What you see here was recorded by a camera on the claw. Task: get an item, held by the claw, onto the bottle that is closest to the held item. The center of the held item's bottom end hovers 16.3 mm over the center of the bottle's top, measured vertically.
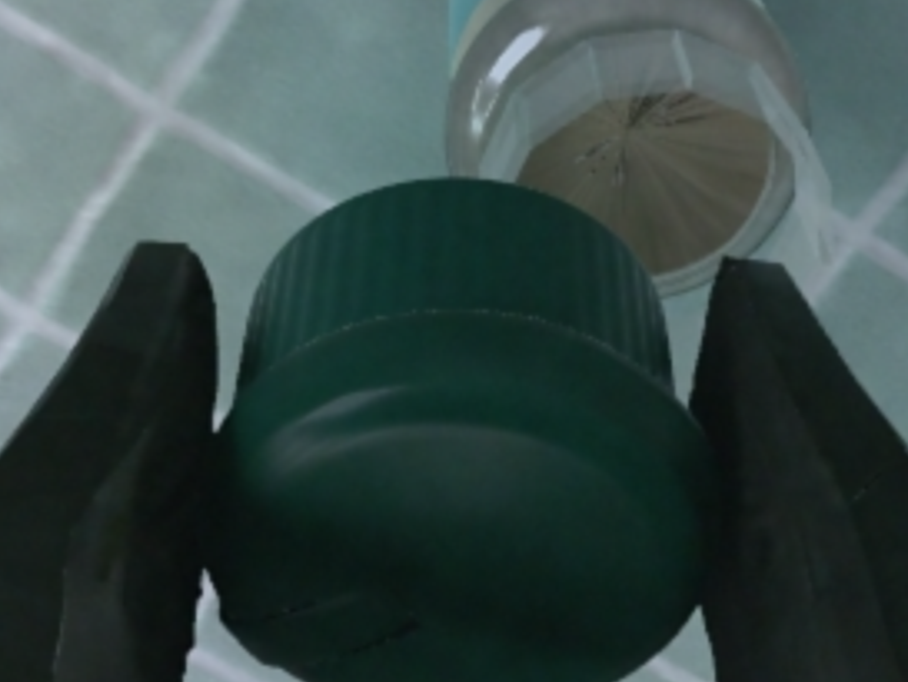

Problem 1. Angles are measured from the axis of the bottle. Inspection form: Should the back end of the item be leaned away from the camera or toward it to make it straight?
The back end should be leaned 13° toward the camera.

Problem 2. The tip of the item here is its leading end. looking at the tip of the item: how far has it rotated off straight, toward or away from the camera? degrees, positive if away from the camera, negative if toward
-13°

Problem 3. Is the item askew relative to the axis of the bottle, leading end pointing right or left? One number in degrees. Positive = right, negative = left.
3

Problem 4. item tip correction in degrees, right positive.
-3

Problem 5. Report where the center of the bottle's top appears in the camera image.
(657, 243)

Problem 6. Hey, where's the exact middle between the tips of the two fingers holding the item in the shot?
(460, 338)

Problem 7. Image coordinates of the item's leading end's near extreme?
(427, 175)

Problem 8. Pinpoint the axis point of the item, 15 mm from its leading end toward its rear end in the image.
(453, 479)

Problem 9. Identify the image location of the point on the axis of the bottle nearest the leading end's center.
(678, 330)

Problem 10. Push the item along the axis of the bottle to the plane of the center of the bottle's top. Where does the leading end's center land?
(457, 255)
